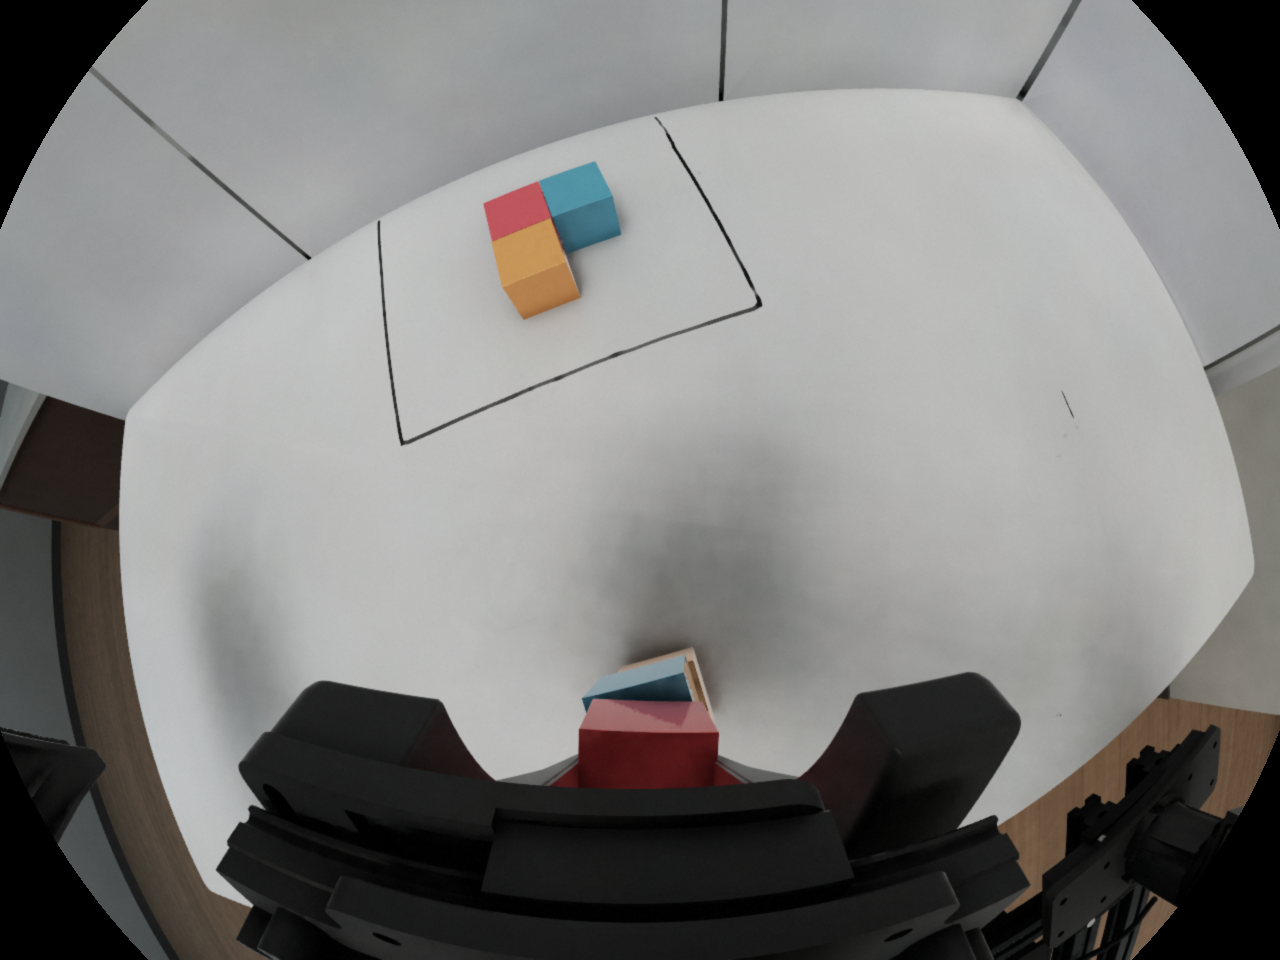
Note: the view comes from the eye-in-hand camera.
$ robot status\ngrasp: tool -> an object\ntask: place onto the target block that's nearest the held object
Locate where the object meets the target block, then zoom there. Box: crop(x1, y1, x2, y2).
crop(530, 650, 740, 860)
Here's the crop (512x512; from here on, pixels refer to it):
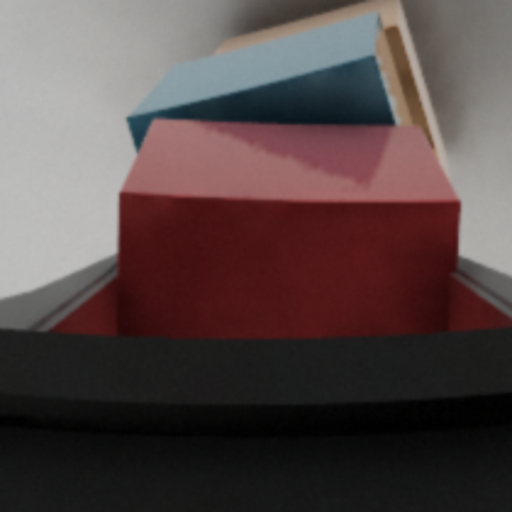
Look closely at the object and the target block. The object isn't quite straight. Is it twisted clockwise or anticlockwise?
clockwise
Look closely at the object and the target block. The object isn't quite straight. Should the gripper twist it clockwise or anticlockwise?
anticlockwise
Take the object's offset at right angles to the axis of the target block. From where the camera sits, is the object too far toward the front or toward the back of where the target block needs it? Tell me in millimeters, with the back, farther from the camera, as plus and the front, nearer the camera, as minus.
+5.2 mm
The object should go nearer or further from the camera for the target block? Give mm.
Nearer, 5.2 mm.
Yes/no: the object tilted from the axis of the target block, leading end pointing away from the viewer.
Yes
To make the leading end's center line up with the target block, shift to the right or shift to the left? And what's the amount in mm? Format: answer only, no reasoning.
Left, 1.3 mm
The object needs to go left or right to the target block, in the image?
Left
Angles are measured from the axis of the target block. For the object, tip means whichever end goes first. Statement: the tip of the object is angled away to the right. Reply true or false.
false
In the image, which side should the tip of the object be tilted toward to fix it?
Right
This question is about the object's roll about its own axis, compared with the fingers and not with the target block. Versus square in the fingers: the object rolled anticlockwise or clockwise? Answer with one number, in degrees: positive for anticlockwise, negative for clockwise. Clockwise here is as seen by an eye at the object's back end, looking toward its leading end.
-2
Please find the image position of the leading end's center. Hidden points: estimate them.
[282, 246]
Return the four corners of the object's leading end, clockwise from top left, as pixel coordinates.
[153, 117], [420, 124], [407, 360], [148, 353]
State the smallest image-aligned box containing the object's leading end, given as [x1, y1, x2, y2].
[148, 117, 420, 360]
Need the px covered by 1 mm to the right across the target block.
6.5
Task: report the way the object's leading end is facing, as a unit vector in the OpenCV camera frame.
[0.01, 0.23, 0.97]
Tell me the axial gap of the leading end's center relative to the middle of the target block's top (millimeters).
4.0 mm
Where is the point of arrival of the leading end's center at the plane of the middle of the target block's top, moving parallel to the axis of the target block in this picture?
[285, 236]
